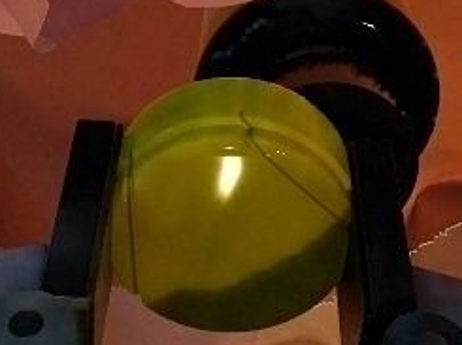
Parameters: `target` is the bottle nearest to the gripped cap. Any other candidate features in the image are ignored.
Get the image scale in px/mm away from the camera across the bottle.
5.1
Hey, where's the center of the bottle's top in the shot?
x=327, y=167
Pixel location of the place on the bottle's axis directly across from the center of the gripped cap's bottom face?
x=329, y=180
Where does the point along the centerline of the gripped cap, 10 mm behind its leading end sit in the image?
x=231, y=215
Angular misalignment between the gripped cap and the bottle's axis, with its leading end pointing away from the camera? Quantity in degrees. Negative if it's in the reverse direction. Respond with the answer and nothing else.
-7.1
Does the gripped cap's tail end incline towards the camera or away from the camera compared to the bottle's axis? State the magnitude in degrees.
7.1° away
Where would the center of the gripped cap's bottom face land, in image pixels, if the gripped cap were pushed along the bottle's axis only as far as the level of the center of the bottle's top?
x=233, y=165
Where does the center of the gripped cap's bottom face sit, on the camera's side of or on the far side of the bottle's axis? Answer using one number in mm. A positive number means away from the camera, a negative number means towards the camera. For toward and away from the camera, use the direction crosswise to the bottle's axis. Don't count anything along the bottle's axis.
-2
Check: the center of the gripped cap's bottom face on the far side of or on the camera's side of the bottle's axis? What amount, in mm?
2 mm to the camera's side
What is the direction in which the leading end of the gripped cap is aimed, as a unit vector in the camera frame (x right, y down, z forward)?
[-0.04, -0.48, 0.88]
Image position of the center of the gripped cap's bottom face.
x=233, y=178
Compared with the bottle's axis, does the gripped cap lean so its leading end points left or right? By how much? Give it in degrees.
1.3° right
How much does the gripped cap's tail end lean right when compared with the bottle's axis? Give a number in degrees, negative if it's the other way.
-1.3
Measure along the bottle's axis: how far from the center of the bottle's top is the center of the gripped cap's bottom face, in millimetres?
5 mm
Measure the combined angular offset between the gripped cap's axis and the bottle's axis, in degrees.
7.2
